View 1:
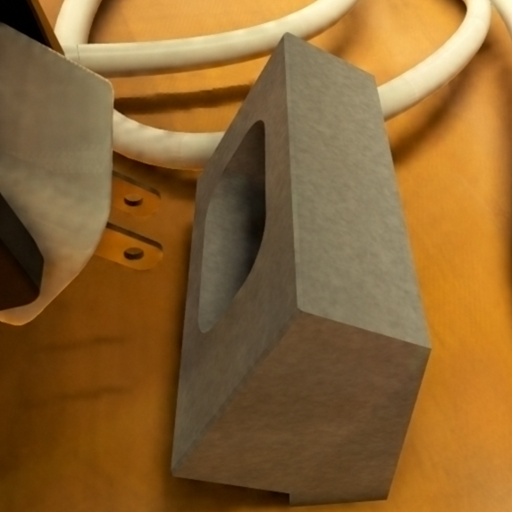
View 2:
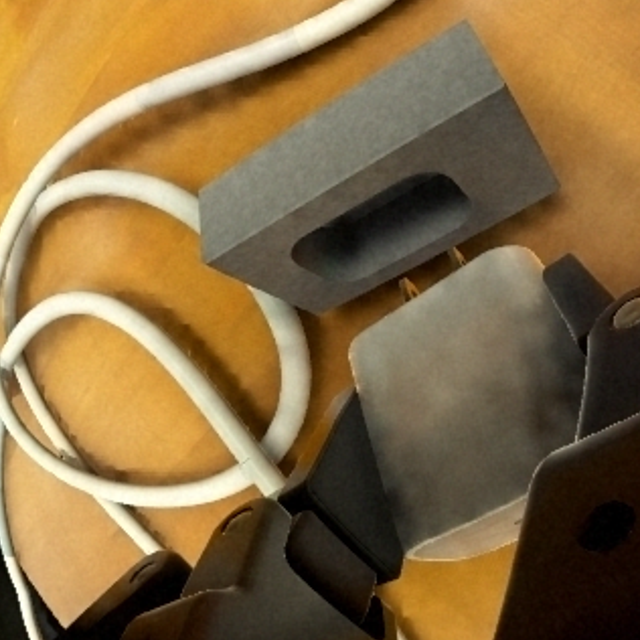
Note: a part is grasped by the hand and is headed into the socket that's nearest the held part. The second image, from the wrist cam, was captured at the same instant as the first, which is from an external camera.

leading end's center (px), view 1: (156, 232)
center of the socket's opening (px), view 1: (232, 220)
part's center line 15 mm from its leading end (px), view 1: (72, 198)
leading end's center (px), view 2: (430, 267)
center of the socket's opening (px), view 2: (382, 233)
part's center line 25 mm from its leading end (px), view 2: (469, 357)
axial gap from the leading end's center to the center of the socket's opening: 12.9 mm
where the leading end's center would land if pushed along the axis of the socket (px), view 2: (414, 220)
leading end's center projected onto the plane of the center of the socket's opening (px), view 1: (227, 254)
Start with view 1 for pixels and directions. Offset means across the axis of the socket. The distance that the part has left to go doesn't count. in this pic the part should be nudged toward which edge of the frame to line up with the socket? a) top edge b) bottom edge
a
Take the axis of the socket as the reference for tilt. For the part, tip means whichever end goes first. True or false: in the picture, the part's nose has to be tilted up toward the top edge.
True
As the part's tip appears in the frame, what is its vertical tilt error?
Tip tilted down
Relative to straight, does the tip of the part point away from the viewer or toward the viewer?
away
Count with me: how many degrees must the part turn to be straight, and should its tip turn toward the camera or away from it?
14 degrees, toward the camera.
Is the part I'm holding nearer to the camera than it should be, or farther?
It's nearer than it should be.
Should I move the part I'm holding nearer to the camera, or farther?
I should move it farther.
